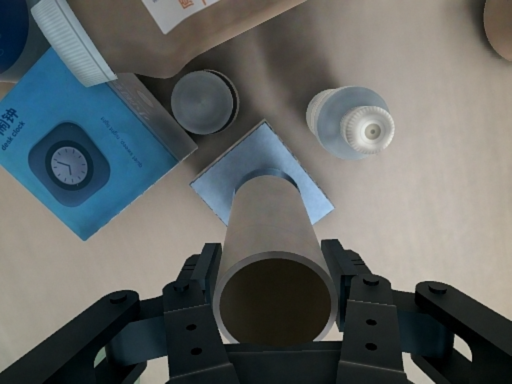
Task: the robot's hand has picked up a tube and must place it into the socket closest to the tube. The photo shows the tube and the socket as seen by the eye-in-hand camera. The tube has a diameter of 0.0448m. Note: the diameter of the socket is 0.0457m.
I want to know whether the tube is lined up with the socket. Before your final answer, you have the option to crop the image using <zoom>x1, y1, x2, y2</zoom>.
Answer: <zoom>160, 150, 370, 360</zoom>
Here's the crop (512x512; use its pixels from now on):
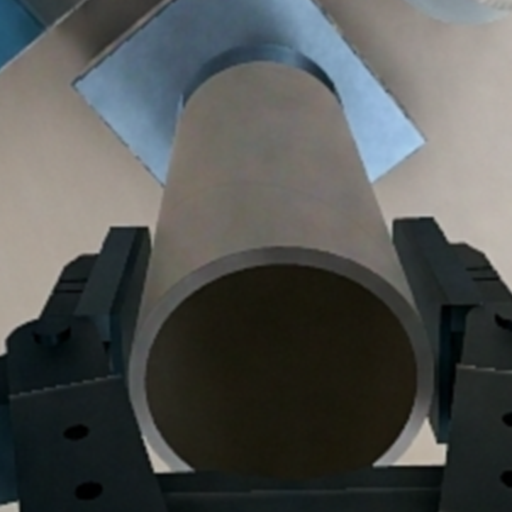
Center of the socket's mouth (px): (260, 126)
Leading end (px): (262, 146)
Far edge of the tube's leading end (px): (266, 225)
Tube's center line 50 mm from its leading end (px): (269, 235)
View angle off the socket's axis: 16.5°
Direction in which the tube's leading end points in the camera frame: [0.00, -0.31, 0.95]
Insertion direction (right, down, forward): [0.01, -0.26, 0.97]
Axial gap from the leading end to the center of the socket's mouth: 15 mm
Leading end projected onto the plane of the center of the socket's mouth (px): (261, 129)
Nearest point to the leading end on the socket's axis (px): (261, 143)
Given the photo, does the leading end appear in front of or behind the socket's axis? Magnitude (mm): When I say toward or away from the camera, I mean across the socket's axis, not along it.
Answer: Behind, 1 mm
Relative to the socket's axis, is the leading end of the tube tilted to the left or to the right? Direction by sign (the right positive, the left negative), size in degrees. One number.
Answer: -0.4
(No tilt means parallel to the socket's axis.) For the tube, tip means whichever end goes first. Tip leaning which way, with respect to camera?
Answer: Toward the camera.
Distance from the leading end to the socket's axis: 1 mm
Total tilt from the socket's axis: 3.1°
